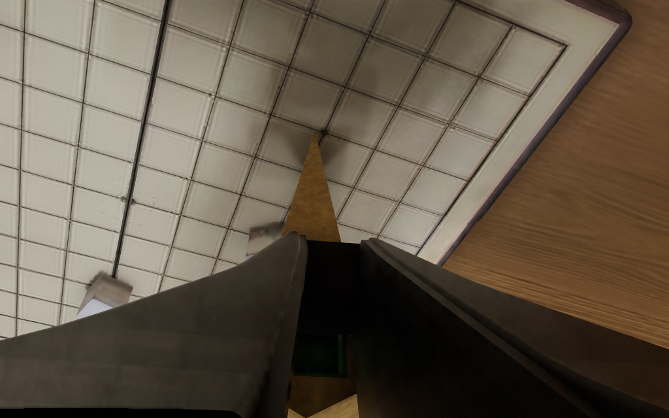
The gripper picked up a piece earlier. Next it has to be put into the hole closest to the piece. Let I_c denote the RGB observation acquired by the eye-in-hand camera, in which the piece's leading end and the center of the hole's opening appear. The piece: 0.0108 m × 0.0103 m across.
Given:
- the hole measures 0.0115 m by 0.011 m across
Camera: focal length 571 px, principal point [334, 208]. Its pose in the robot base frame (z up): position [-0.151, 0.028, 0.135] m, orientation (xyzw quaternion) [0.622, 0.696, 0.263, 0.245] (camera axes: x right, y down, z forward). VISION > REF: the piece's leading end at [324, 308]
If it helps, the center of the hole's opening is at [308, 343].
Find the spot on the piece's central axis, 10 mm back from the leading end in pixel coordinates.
[330, 270]
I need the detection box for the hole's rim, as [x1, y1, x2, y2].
[271, 315, 342, 374]
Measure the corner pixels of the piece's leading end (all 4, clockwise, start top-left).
[293, 282], [355, 286], [357, 336], [290, 332]
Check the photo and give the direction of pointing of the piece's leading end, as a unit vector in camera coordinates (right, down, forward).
[-0.11, 0.71, 0.69]
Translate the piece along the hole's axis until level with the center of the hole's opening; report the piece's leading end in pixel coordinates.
[321, 323]
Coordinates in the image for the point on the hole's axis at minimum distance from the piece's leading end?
[310, 328]
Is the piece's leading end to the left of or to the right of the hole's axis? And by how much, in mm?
2 mm right
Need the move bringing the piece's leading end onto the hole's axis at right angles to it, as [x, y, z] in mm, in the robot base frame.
[0.0, -2.2, 4.3]
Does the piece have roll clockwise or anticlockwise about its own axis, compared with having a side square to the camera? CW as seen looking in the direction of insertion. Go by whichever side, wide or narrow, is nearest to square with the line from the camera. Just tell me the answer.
Anticlockwise
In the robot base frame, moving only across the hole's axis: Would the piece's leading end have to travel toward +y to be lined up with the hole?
No
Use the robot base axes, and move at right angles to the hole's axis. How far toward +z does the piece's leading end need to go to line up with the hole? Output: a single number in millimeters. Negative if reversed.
+4
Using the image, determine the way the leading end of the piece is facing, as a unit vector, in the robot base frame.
[1.00, -0.01, -0.04]
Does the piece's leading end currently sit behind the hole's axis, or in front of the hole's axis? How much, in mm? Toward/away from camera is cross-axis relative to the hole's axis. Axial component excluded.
4 mm behind
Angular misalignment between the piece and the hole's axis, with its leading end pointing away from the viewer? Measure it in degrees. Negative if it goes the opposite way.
+2
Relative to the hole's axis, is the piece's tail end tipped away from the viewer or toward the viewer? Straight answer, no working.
Toward
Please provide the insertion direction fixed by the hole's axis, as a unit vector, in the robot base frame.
[1.00, 0.00, 0.00]
